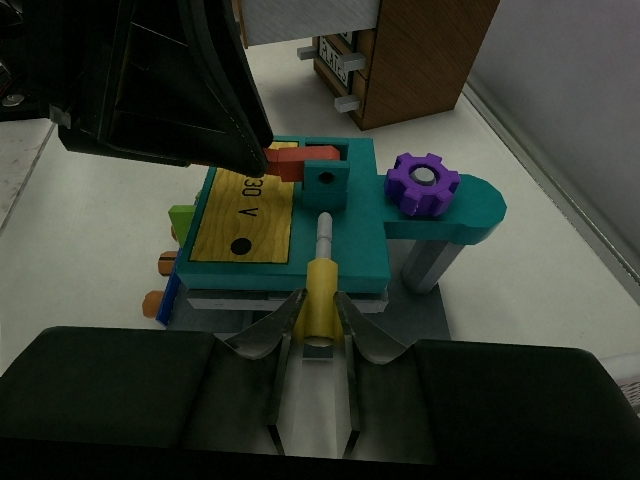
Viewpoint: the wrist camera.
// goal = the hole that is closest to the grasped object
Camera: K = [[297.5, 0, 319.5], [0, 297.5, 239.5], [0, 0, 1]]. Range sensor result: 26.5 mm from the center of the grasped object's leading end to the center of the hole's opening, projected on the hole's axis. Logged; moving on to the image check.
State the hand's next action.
Move the grasped object 2 mm toward the viewer. Then slide it straight in.
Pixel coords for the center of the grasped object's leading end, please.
(325, 214)
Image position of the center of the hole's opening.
(326, 179)
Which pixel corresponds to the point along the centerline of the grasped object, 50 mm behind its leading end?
(321, 294)
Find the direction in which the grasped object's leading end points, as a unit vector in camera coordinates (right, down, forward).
[0.05, -0.82, 0.58]
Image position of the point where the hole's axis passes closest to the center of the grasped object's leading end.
(325, 212)
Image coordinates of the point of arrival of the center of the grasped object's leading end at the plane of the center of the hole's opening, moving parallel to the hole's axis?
(326, 181)
